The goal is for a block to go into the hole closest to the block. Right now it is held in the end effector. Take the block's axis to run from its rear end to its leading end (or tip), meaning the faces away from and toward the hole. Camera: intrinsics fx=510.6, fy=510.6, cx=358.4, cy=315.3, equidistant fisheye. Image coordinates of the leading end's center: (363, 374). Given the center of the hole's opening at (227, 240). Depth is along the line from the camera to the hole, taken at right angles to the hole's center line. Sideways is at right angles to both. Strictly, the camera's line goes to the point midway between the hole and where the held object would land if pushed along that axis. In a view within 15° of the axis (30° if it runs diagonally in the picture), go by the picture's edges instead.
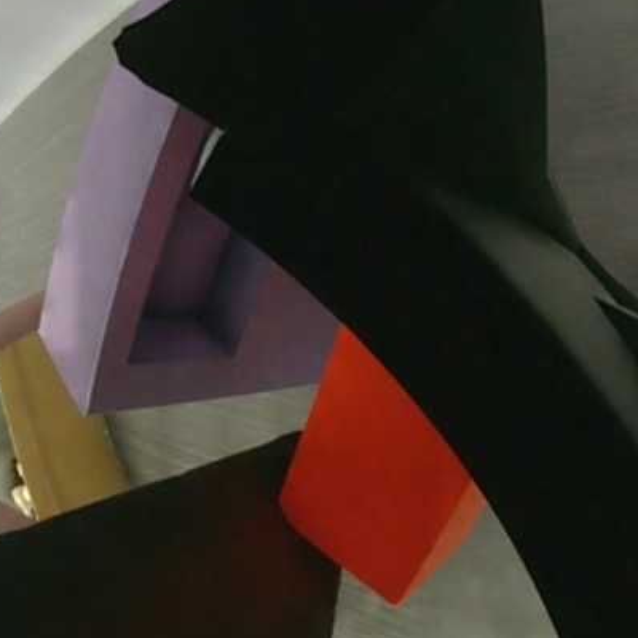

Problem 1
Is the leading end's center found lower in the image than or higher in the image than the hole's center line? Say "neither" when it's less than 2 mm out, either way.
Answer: lower
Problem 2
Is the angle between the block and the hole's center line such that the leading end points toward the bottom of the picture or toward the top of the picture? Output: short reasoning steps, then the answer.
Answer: Leading end at (363, 374)
10 mm back along its center line: (412, 404)
If it were straight, that would be at (408, 410)
The difference has a component of 7.1 px toward the top of the picture
At about 6.42 px/mm, that's 7.1 / 6.42 = 1.1 mm
Its rear end leans asin(1.1 / 10) = 6° that way, so its leading end points toward the bottom of the picture
Answer: down
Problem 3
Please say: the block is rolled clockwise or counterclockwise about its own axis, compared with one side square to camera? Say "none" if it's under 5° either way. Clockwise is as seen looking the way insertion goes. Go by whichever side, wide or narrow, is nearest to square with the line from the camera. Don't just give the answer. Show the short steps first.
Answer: Across its leading end, its midline runs from (317, 490) to (418, 231)
Square to the camera, that would run from (284, 498) to (441, 249)
So it's rolled about 24° counterclockwise
Answer: counterclockwise
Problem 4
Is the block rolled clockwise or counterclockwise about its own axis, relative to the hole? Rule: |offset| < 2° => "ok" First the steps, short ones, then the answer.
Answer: Across its leading end, its midline runs from (317, 490) to (418, 231)
Matched to the hole, that would run from (316, 491) to (420, 231)
So it's rolled about 1° counterclockwise
Answer: ok
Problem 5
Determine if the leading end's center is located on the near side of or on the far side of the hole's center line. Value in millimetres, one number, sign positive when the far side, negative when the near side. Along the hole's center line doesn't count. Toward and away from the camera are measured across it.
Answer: +13.7
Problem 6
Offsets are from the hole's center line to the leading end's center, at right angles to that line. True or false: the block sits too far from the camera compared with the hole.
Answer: True
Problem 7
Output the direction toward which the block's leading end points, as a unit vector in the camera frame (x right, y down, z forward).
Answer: [-0.76, -0.43, 0.49]
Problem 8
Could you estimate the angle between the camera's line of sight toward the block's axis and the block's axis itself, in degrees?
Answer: 64
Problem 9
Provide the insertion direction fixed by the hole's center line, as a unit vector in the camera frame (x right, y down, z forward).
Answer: [-0.69, -0.51, 0.50]
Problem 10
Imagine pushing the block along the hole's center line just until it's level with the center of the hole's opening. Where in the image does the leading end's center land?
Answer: (256, 286)
